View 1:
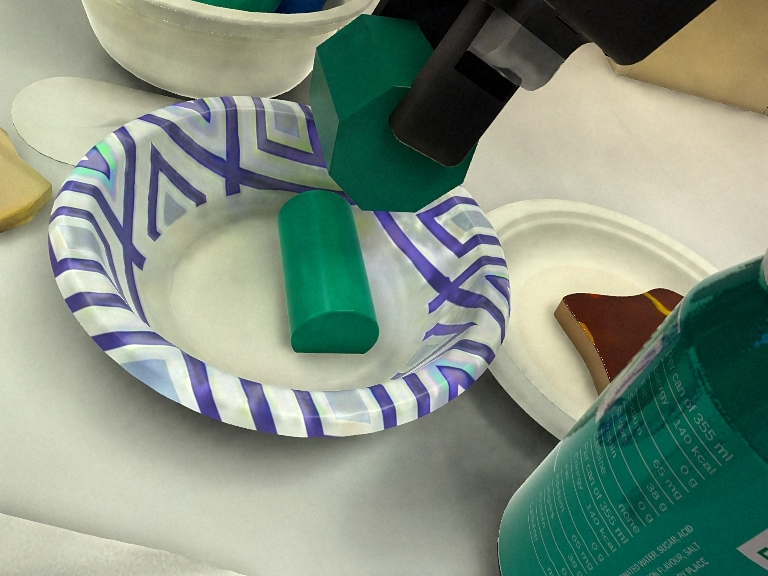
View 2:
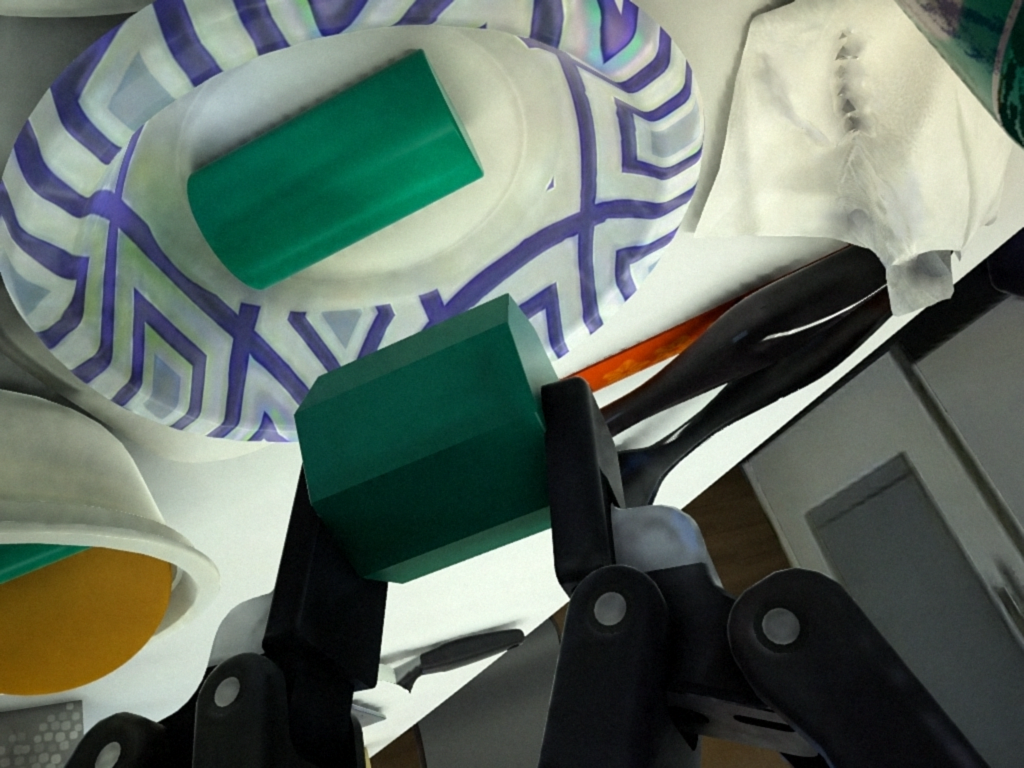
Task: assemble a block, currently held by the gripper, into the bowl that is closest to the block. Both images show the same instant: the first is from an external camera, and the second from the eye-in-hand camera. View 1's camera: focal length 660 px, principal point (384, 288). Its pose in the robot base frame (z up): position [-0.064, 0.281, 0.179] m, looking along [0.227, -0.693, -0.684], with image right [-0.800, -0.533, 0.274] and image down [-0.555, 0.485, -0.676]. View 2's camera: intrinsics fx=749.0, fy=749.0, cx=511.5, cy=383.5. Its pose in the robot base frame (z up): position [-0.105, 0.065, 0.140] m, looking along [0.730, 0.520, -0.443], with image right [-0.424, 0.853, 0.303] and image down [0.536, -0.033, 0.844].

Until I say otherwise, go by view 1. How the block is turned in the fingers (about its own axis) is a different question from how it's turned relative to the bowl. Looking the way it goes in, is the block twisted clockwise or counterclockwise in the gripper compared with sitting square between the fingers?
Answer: It's twisted clockwise in the gripper.

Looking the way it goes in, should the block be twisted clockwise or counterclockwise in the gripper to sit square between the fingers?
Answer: It should be twisted counterclockwise in the gripper.

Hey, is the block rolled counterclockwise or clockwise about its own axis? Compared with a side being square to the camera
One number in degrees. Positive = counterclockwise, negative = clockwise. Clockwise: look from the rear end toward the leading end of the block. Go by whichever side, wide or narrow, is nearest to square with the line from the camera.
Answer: 20

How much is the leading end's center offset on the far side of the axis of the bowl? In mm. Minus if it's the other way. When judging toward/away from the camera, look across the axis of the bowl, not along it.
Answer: -0.3

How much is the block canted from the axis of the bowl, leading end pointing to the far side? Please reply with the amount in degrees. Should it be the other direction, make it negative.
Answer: -1

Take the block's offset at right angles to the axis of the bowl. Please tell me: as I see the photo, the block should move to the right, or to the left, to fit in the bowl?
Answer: To the left

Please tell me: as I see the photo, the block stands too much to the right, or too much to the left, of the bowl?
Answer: Too much to the right

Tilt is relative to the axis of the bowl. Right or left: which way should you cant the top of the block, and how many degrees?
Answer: Right, 3 degrees

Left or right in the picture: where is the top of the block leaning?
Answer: Left
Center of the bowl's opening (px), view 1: (304, 229)
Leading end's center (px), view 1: (374, 170)
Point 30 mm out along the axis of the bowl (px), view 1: (323, 156)
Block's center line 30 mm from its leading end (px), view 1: (397, 80)
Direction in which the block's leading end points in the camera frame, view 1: [-0.22, 0.70, 0.68]
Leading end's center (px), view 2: (427, 351)
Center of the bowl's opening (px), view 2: (399, 276)
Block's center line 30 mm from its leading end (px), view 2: (468, 495)
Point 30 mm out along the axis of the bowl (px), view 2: (432, 386)
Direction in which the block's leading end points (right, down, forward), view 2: [-0.29, -0.87, 0.39]
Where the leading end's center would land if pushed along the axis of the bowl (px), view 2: (390, 230)
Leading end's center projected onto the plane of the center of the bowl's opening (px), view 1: (350, 243)
